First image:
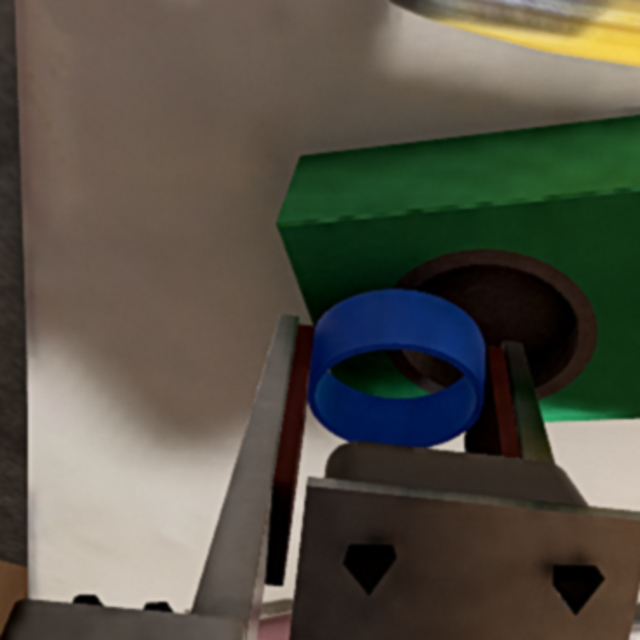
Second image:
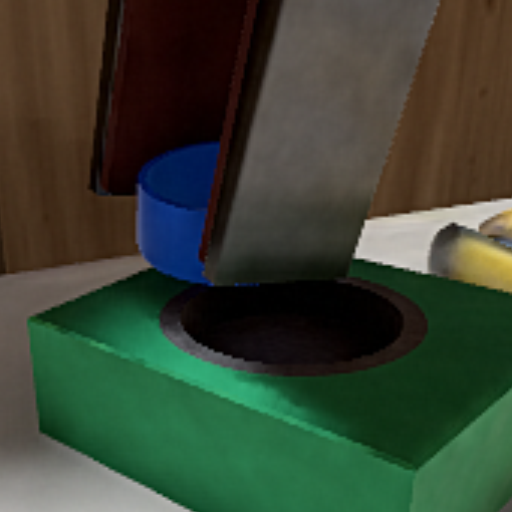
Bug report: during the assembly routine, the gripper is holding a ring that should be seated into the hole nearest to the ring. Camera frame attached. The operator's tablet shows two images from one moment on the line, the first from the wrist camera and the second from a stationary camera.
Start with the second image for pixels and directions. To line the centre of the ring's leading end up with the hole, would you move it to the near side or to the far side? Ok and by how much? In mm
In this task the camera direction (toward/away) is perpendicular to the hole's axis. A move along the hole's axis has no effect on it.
near side, 14 mm
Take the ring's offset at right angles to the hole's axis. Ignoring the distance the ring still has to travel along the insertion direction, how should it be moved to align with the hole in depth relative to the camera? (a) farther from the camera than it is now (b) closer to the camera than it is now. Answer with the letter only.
b
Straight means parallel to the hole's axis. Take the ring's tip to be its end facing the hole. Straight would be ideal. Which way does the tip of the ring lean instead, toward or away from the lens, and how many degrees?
Away from the lens, 7°
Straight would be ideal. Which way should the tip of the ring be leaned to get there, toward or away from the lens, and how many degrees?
Toward the lens, 7°
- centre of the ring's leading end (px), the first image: (396, 350)
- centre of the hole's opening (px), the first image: (486, 335)
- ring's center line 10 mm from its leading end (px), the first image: (395, 391)
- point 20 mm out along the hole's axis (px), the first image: (480, 411)
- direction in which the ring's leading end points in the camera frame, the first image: [0.04, -0.77, 0.63]
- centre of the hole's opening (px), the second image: (289, 315)
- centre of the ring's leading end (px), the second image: (232, 240)
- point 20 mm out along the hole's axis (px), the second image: (294, 194)
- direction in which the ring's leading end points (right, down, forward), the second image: [0.07, 0.83, 0.56]
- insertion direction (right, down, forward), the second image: [0.06, 0.89, 0.45]
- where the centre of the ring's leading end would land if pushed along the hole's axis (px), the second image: (232, 284)
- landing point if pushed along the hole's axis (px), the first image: (402, 320)
